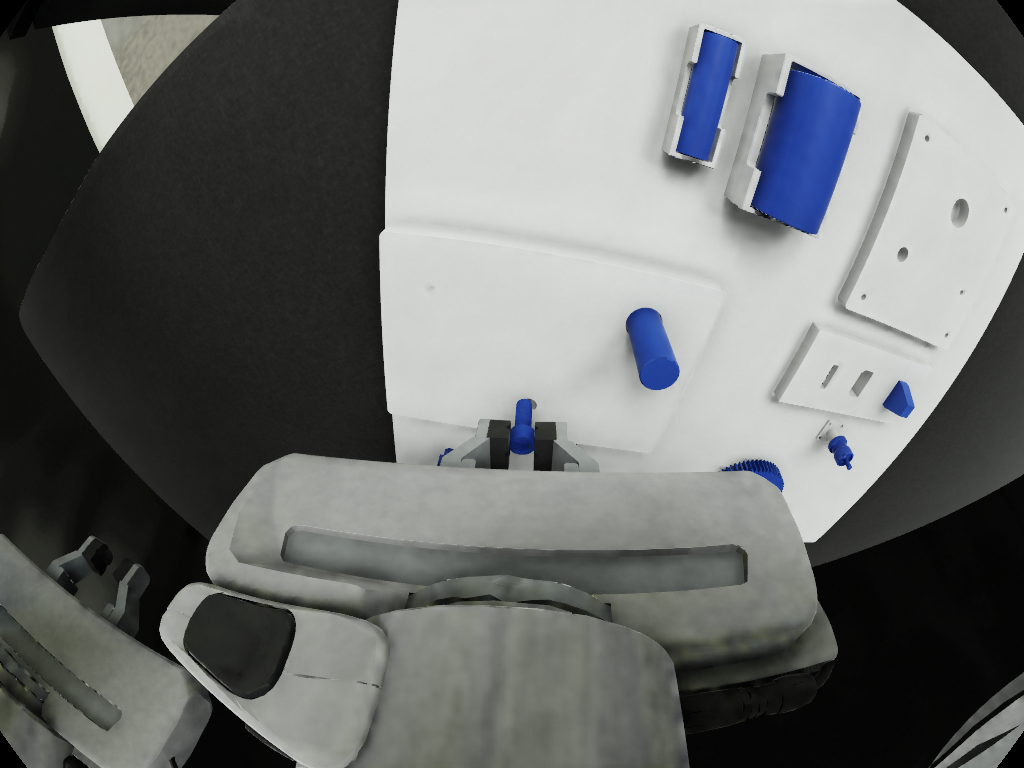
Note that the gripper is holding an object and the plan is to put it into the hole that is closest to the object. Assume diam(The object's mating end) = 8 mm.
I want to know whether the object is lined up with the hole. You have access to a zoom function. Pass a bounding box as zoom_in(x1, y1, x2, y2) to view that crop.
zoom_in(490, 360, 590, 460)
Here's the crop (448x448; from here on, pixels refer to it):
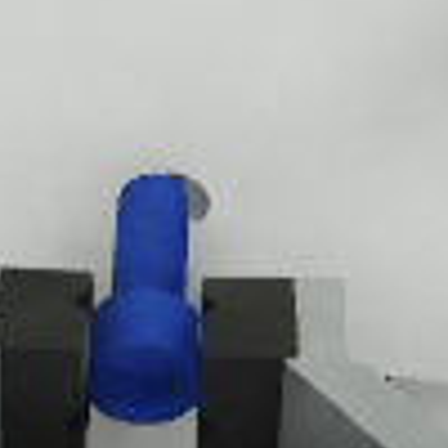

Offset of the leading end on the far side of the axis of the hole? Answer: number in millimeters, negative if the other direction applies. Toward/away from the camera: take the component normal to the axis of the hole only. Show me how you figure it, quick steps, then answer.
Leading end at [154, 200], hole at [169, 203]
Gap along the axis ≈ 2.8 mm
Pushed straight in, it lands at [155, 184]
Its miss has a component of 18.0 px towards the camera
Scale that way ≈ 6.54 px/mm
Offset = 18.0 / 6.54 = 2.8 mm
So: -2.8

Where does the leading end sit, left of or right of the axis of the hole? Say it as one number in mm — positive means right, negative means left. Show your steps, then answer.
Leading end at [154, 200], hole at [169, 203]
Gap along the axis ≈ 2.8 mm
Pushed straight in, it lands at [155, 184]
Its miss has a component of 15.5 px left
Scale that way ≈ 8.8 px/mm
Offset = 15.5 / 8.8 = 1.8 mm
So: -1.8

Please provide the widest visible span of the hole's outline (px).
79

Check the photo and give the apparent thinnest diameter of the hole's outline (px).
58

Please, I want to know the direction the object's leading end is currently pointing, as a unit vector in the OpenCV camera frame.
[0.06, -0.63, 0.78]

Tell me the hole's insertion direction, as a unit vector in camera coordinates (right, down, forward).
[0.08, -0.63, 0.77]

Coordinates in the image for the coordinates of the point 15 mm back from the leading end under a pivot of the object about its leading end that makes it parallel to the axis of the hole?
[145, 295]
